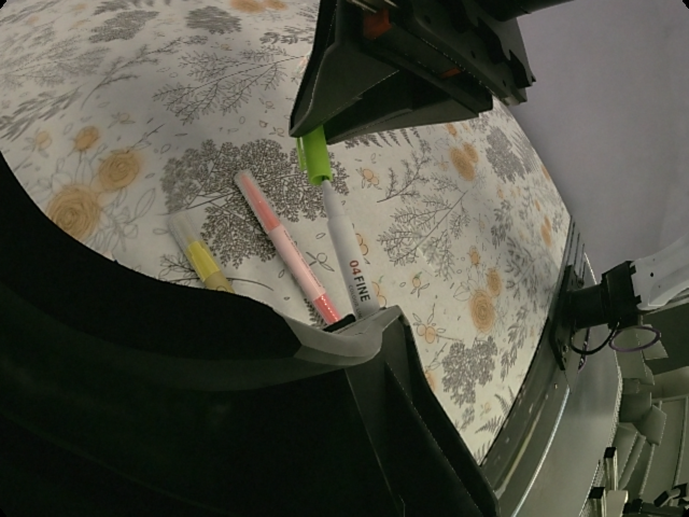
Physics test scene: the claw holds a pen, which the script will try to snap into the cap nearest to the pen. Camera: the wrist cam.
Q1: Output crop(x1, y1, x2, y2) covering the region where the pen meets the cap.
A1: crop(270, 140, 380, 250)
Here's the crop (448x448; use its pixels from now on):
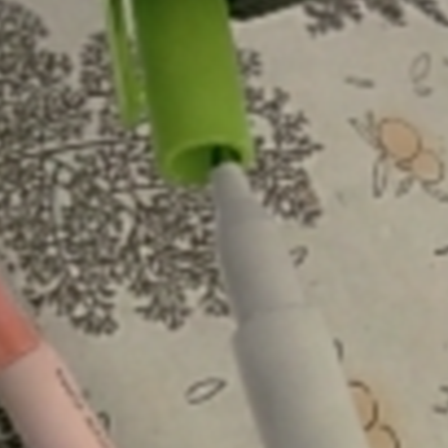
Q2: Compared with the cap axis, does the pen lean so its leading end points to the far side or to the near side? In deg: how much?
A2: far side, 4°
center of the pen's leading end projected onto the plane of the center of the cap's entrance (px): (216, 141)
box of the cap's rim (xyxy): [169, 144, 241, 180]
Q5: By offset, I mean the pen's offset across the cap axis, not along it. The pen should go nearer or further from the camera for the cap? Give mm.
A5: Further, 4.4 mm.
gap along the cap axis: 0.5 mm
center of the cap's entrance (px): (205, 162)
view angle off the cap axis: 61°
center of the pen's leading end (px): (216, 145)
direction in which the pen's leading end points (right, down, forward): [-0.29, -0.91, 0.28]
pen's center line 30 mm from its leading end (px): (294, 384)
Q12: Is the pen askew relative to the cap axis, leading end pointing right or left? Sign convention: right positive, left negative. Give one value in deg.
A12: -7
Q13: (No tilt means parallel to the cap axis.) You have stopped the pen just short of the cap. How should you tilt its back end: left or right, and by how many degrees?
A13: Left, 7°
